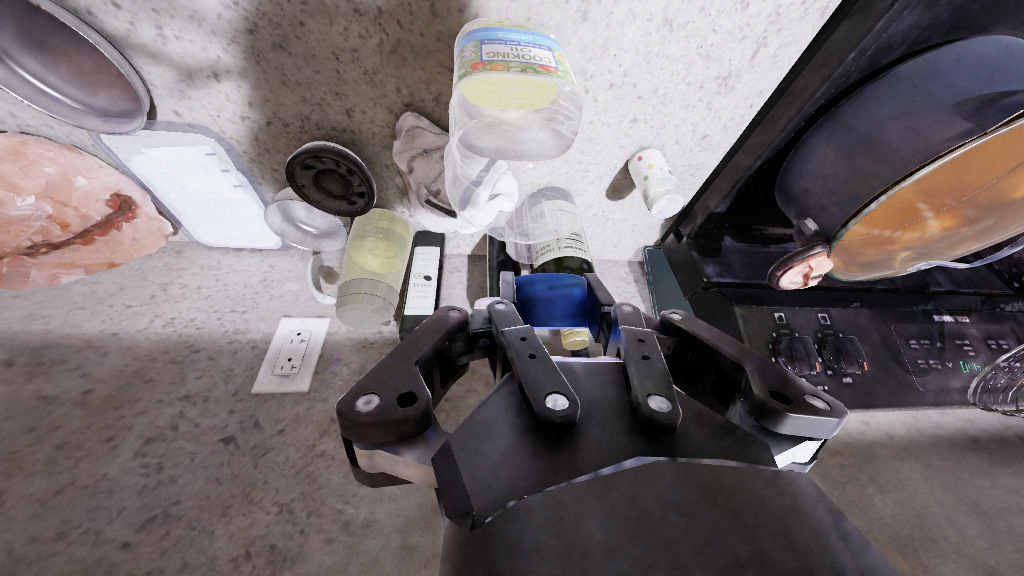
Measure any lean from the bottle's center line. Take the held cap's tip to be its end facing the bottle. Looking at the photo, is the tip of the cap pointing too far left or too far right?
It's pointing too far right.
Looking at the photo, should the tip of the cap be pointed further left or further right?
It should be pointed further left.
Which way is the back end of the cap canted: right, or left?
It's canted left.
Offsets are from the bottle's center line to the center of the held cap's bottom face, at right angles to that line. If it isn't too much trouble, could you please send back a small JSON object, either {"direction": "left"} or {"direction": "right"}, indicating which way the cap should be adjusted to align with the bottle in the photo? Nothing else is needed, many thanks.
{"direction": "left"}
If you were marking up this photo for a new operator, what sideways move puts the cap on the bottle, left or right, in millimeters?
Left, 4 mm
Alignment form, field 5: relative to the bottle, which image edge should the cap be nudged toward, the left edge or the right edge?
Left edge
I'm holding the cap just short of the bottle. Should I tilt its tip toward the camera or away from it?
Away from the camera.
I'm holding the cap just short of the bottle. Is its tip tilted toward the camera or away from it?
Toward the camera.
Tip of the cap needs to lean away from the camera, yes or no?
Yes
